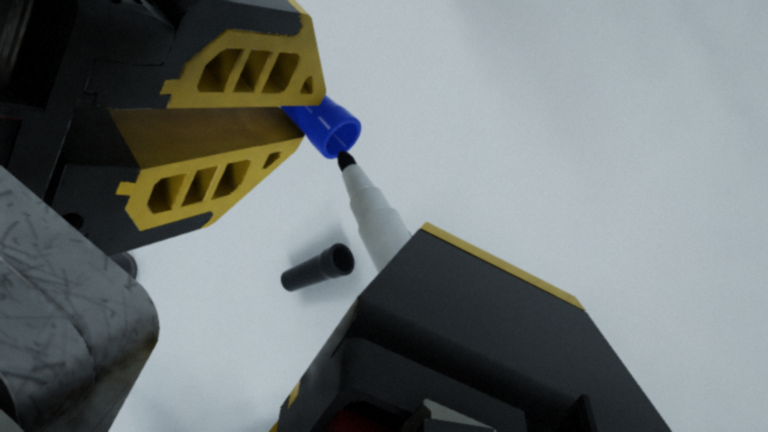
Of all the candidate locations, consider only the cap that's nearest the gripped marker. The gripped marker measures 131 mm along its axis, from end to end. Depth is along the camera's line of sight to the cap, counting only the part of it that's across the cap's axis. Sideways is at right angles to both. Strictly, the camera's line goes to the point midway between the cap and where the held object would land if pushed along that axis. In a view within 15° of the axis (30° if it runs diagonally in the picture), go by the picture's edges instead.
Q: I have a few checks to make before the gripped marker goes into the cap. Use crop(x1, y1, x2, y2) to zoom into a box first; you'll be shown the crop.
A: crop(270, 60, 430, 220)
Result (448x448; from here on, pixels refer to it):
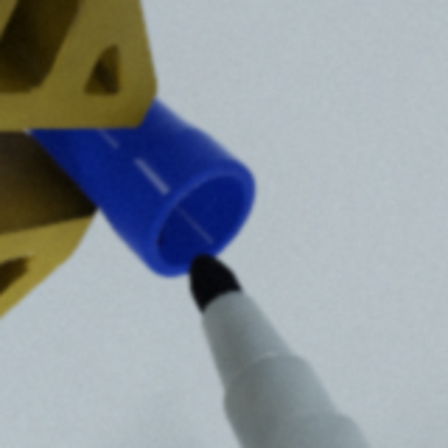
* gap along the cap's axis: 2.8 mm
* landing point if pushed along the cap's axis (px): (181, 241)
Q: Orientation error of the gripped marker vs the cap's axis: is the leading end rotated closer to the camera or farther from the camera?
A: farther
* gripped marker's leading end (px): (198, 258)
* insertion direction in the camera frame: [-0.64, -0.63, 0.44]
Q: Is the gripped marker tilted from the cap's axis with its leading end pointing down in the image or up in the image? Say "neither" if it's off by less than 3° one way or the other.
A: up
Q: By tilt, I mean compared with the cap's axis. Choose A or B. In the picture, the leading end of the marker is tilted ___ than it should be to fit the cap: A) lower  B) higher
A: B
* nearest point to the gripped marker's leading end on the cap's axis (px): (219, 238)
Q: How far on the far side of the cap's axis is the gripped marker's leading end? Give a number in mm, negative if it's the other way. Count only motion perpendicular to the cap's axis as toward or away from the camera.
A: -0.3
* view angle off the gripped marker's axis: 43.6°
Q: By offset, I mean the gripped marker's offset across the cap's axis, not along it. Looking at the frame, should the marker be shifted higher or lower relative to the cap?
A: Higher
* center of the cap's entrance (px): (202, 221)
